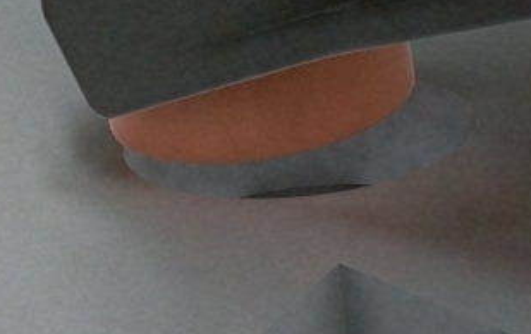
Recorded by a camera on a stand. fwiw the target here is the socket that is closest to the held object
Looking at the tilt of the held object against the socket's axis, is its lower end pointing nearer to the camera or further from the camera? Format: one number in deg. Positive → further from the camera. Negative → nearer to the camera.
1.5
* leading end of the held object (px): [262, 102]
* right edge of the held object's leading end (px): [415, 78]
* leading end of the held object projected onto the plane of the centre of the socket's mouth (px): [265, 132]
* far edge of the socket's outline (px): [292, 75]
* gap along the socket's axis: 2.8 mm
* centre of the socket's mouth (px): [298, 134]
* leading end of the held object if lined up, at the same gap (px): [295, 104]
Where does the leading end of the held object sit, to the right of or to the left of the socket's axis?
left
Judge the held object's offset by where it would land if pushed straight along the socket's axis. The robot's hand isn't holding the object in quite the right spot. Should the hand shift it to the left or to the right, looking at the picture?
It should shift it to the right.
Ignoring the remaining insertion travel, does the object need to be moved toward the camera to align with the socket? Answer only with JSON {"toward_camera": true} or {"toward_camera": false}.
{"toward_camera": true}
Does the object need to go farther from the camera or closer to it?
Closer to the camera, by 1.3 mm.
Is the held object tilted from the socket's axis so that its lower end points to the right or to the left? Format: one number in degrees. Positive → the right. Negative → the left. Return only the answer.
3.3
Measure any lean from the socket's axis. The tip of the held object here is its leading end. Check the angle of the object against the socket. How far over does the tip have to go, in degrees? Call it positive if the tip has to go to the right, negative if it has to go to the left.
-3.3°
